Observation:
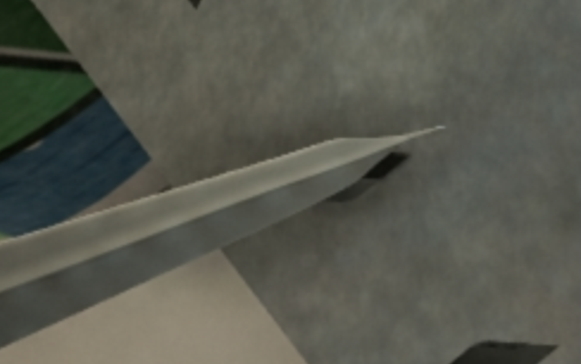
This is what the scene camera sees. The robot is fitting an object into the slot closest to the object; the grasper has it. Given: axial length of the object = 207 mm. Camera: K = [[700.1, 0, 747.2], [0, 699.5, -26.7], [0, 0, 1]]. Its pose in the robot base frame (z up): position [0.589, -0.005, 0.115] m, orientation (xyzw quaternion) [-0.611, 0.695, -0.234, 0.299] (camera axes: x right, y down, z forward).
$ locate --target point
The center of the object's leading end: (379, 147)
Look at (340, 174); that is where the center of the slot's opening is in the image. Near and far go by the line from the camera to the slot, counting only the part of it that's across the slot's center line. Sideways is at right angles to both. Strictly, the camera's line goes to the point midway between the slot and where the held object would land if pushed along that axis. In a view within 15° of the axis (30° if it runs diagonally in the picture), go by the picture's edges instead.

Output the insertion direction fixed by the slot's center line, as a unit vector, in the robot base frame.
[0.65, 0.14, -0.75]
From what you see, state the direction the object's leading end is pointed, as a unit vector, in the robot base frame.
[0.65, 0.13, -0.75]
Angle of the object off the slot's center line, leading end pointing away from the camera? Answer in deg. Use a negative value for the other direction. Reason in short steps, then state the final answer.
Leading end at (379, 147)
30 mm back along its center line: (133, 238)
If it were straight, that would be at (140, 237)
The difference has a component of 7.0 px away from the camera
At about 20.06 px/mm, that's 7.0 / 20.06 = 0.3 mm
Its tail end leans asin(0.3 / 30) = 1° that way, so its leading end points toward the camera
=> -1
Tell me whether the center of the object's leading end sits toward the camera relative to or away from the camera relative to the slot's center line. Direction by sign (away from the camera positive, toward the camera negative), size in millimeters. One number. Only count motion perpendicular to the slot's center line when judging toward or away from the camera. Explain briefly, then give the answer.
Leading end at (379, 147), slot at (340, 174)
Gap along the axis ≈ 5.8 mm
Pushed straight in, it lands at (403, 137)
Its miss has a component of 71.4 px toward the camera
Scale that way ≈ 10.09 px/mm
Offset = 71.4 / 10.09 = 7.1 mm
=> -7.1
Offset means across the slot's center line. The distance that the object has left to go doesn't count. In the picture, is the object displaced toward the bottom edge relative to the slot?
No
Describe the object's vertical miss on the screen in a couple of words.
Too far up
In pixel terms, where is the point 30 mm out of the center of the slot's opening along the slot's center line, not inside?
(103, 274)
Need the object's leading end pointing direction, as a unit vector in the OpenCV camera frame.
[-0.07, 0.08, 0.99]
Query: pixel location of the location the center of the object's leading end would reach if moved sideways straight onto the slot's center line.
(310, 187)
